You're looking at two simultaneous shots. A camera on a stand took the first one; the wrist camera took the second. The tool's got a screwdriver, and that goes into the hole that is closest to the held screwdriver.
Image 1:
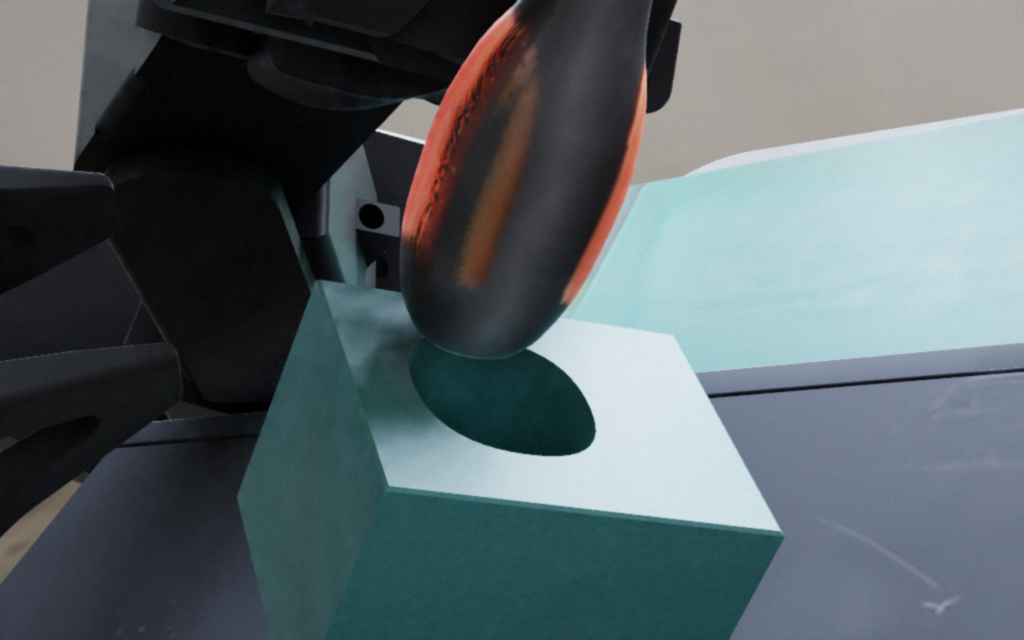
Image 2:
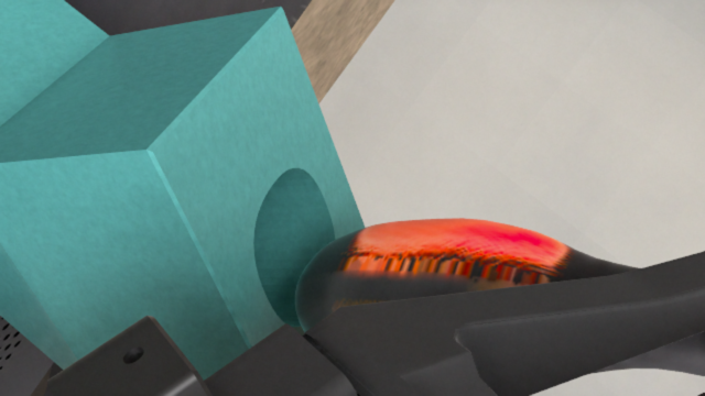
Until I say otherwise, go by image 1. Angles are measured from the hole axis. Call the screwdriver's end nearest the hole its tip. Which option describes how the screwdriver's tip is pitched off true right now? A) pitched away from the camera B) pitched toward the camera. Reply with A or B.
B
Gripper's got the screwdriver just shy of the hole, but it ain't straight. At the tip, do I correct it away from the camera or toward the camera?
Away
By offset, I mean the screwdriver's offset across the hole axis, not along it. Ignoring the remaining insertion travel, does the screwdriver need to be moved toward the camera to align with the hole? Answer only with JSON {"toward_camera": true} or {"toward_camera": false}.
{"toward_camera": true}
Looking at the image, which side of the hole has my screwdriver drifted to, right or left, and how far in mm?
Left, 10.3 mm
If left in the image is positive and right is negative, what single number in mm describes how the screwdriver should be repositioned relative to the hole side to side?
-10.3 mm
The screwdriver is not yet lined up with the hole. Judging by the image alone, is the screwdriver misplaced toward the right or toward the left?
Toward the left
